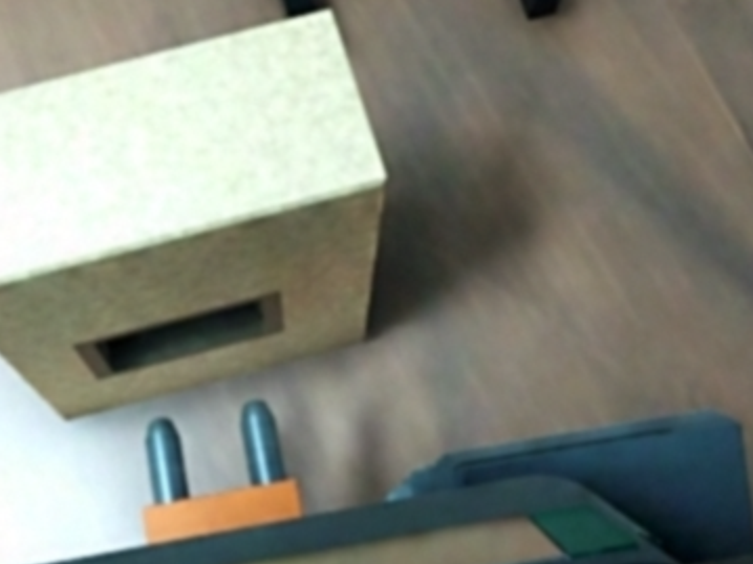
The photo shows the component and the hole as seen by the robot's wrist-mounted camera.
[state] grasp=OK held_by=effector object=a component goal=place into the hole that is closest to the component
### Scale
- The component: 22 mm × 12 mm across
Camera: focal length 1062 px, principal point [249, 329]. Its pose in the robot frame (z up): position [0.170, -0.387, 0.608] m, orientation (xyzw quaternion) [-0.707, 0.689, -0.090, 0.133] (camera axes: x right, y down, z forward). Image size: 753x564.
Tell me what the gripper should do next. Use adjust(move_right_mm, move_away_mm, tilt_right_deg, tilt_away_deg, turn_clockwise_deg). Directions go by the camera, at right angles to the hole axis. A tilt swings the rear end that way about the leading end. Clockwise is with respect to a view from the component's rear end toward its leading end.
adjust(-0.6, 5.5, 4, 4, -1)

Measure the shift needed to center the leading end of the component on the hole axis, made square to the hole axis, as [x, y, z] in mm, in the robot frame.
[-0.2, 0.8, -5.4]

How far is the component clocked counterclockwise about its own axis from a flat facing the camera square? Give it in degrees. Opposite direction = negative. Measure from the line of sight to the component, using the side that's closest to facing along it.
3

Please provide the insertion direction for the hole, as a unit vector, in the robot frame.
[0.96, 0.28, 0.00]

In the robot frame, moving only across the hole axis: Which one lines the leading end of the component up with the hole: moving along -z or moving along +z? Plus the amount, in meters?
-z, 0.005 m

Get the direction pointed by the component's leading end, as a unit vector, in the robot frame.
[0.97, 0.21, -0.07]

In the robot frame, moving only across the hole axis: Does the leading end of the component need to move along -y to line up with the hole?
no

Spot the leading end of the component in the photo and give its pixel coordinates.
[206, 412]

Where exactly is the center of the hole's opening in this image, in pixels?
[184, 337]

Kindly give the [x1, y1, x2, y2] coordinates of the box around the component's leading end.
[145, 397, 268, 426]

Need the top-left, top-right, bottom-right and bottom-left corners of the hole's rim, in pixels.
[93, 343], [261, 299], [266, 332], [113, 372]

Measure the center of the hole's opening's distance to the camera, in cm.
16.9 cm

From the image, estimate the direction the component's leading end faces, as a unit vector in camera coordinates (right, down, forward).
[-0.18, -0.91, 0.38]

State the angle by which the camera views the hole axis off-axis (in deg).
71°

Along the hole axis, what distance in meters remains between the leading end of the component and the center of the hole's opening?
0.014 m

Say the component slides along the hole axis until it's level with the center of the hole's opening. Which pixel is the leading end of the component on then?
[185, 325]
